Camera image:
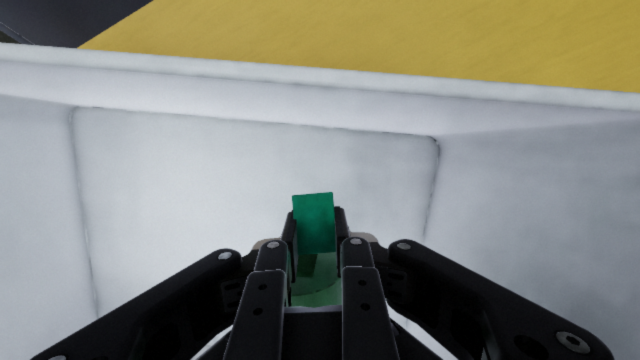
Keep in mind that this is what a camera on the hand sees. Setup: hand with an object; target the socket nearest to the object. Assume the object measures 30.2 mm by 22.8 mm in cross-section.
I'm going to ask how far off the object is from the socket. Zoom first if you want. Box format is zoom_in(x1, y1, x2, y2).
zoom_in(250, 170, 420, 340)
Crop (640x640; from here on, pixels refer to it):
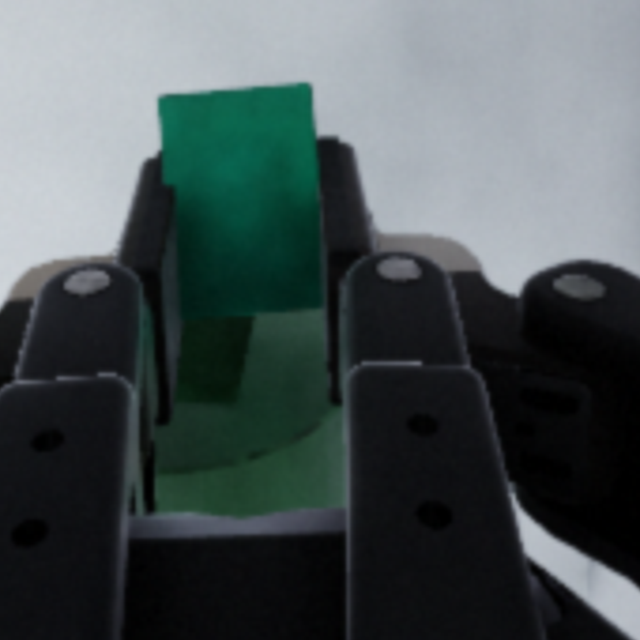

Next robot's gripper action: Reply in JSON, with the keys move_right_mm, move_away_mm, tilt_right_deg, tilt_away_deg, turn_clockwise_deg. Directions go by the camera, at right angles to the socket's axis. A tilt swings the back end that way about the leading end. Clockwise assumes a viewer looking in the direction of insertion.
{"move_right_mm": -13.6, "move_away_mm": 5.3, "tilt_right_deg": 4, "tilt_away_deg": -17, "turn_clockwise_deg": 6}

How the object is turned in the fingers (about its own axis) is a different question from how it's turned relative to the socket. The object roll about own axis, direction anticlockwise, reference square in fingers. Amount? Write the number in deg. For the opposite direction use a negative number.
-1

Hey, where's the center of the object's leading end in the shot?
(255, 292)

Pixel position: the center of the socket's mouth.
(173, 340)

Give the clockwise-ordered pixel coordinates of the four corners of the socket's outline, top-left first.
(123, 289), (259, 295), (235, 405), (69, 394)

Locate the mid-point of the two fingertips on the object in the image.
(249, 209)

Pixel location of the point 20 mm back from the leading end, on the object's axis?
(245, 167)

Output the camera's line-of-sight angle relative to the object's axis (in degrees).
78

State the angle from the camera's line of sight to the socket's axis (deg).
59

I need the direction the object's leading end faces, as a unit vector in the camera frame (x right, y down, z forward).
[0.09, 0.99, -0.07]

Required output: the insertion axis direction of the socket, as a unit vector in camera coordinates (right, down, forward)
[0.00, 0.98, 0.21]

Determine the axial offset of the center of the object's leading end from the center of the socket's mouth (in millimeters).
11.2

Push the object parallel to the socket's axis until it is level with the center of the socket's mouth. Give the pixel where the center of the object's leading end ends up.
(255, 355)
